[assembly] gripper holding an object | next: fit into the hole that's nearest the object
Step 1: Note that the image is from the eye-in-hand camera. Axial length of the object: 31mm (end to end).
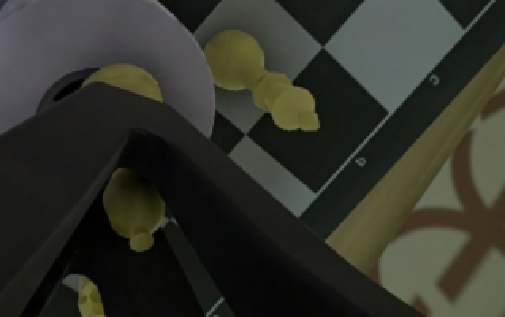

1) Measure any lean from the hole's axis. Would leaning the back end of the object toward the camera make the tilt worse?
No
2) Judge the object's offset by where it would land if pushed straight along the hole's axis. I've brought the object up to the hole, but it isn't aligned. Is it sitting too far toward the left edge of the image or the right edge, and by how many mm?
The right edge, 5.9 mm
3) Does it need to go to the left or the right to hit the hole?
left
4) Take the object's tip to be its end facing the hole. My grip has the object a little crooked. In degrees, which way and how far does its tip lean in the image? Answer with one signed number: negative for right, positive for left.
-5°
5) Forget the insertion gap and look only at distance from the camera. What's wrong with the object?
Too close to the camera.
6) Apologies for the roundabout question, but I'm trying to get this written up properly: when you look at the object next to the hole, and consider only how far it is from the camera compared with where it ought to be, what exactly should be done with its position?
Move it farther from the camera
